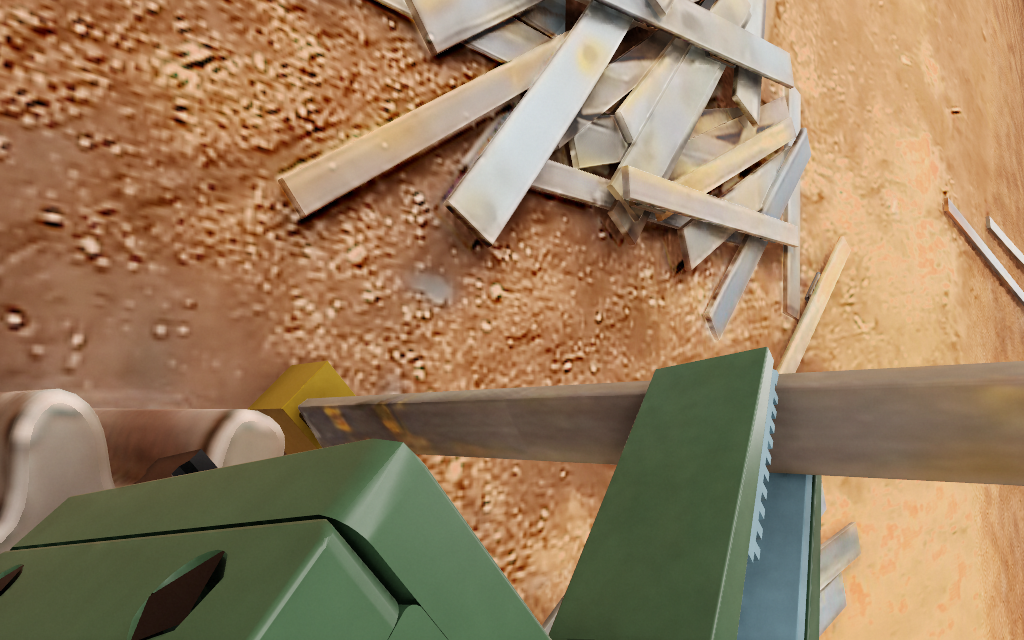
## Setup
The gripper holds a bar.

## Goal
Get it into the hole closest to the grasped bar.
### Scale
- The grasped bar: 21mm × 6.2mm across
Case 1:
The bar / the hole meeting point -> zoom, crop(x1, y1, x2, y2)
crop(260, 290, 500, 530)
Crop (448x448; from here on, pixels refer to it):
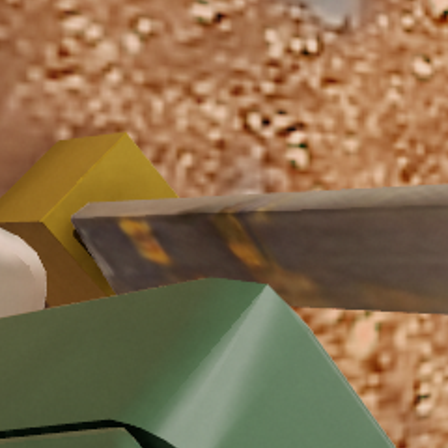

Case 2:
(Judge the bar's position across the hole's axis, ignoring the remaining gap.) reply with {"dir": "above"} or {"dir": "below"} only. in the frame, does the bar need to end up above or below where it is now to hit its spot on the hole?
{"dir": "below"}

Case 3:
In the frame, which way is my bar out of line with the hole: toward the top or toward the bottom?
top

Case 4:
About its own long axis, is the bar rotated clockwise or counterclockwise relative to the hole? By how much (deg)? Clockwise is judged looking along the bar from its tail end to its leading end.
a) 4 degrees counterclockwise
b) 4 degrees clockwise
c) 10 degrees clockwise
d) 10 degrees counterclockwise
c

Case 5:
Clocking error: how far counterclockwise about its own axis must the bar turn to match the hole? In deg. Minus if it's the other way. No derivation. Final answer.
10

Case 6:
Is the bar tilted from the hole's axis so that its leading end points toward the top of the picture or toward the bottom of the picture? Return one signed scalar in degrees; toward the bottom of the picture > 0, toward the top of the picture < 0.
0

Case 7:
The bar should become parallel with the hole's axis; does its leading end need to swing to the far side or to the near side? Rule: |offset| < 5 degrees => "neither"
neither

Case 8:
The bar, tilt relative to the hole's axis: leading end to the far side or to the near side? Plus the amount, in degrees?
1 degree to the far side

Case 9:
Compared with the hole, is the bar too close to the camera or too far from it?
Too close

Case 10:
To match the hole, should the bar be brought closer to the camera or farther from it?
Farther

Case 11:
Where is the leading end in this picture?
(105, 250)

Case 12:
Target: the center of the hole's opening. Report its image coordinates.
(113, 258)

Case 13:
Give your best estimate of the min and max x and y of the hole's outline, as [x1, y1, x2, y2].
[70, 210, 154, 305]

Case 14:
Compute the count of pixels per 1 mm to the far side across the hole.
4.2

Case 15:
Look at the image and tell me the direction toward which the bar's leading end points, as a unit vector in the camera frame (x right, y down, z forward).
[-0.70, 0.11, 0.70]

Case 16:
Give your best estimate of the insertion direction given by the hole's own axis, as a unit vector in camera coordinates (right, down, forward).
[-0.72, 0.11, 0.69]

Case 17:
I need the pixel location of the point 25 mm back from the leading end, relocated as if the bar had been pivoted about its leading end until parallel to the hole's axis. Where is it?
(172, 250)

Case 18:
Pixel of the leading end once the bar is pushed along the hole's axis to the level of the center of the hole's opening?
(101, 250)
